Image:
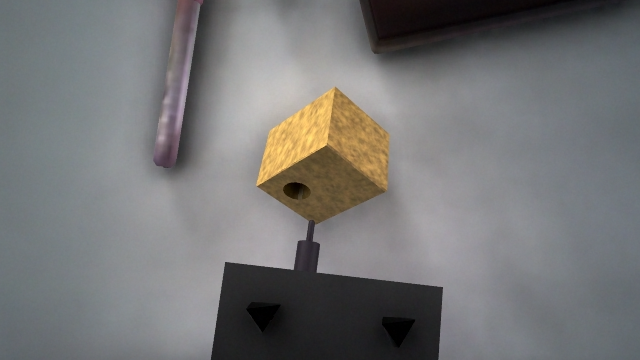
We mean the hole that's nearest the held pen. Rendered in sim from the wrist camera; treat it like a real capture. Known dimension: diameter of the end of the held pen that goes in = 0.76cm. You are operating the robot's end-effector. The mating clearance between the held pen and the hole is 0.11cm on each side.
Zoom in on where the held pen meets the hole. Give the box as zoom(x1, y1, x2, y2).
zoom(250, 170, 360, 280)
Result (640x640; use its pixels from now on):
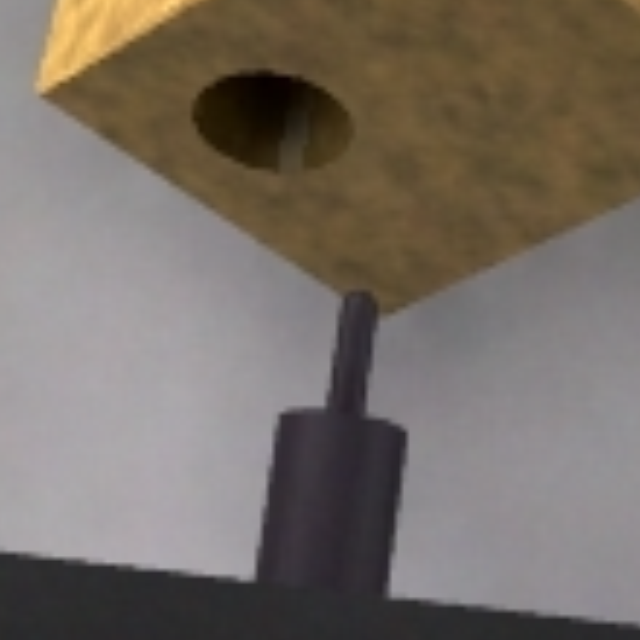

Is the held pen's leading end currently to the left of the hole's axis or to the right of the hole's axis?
right

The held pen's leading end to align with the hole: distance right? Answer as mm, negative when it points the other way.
-6.9

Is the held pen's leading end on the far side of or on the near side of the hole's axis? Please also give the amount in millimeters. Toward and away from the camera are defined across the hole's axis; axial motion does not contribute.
far side, 0.4 mm

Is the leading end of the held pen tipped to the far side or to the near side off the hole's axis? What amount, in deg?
near side, 19 degrees

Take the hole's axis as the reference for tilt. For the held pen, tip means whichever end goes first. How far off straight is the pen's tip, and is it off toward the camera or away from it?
19°, toward the camera
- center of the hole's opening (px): [272, 123]
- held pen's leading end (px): [362, 289]
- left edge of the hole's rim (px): [191, 109]
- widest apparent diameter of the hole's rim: 162 px
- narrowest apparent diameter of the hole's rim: 98 px
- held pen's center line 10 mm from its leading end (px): [338, 456]
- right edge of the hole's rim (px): [353, 136]
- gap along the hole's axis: 10.7 mm
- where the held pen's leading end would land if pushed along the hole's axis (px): [383, 145]
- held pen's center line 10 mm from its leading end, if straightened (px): [340, 434]
